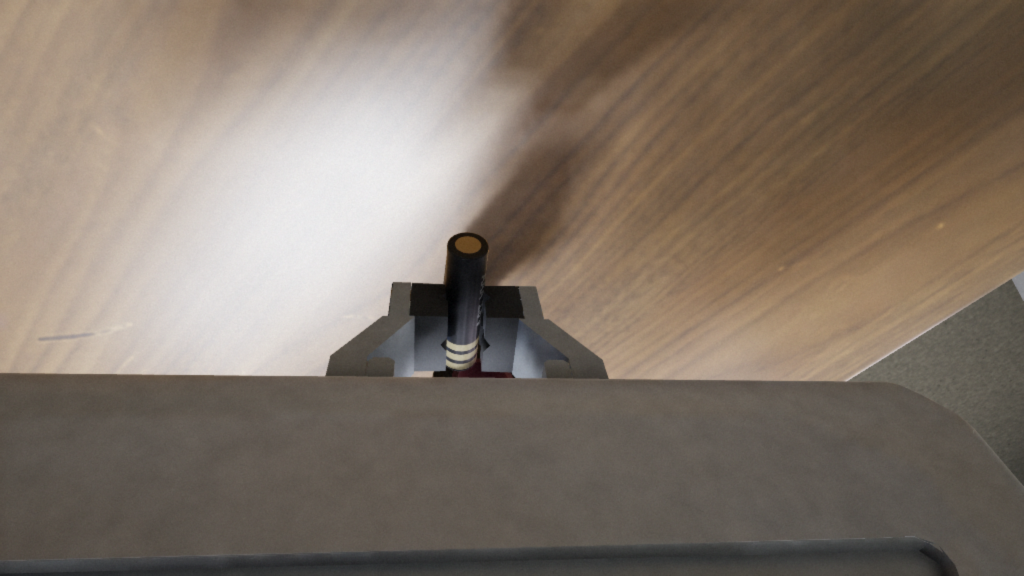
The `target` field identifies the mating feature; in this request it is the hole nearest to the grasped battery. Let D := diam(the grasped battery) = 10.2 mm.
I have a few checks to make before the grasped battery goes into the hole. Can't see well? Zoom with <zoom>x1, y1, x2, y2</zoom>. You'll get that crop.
<zoom>350, 250, 540, 440</zoom>
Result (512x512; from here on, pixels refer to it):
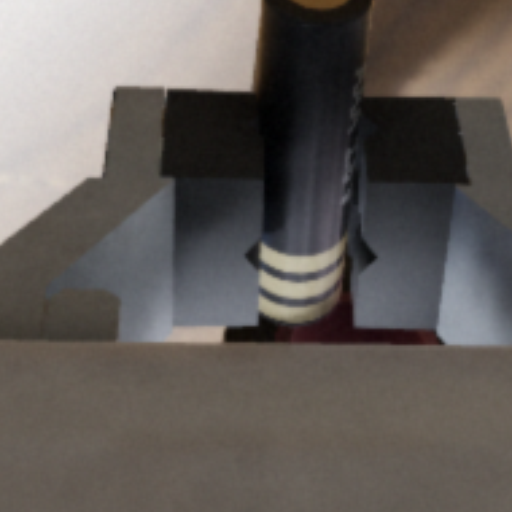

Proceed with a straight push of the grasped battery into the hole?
No. Swing the grasped battery's tail end 2° to the right and 10° away from the viewer, pivoting on its leading end. Shift the grasped battery 7.9 mm to the right and 3.4 mm toward the viewer. Then guide it straight in.

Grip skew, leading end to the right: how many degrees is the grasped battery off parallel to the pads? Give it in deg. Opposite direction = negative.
0

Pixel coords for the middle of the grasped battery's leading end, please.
(293, 297)

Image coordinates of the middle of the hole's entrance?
(358, 348)

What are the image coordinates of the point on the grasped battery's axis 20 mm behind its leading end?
(303, 171)

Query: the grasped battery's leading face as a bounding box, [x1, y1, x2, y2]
[246, 261, 339, 334]

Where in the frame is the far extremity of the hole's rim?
(364, 303)

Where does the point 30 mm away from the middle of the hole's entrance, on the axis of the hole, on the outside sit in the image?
(399, 123)

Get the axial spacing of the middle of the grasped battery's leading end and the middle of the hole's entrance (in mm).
2.8 mm

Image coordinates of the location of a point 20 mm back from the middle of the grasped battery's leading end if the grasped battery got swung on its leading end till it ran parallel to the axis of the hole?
(314, 149)

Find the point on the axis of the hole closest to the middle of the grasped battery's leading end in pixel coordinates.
(362, 329)

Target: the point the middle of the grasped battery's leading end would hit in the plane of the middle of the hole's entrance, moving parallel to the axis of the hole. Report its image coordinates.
(290, 316)
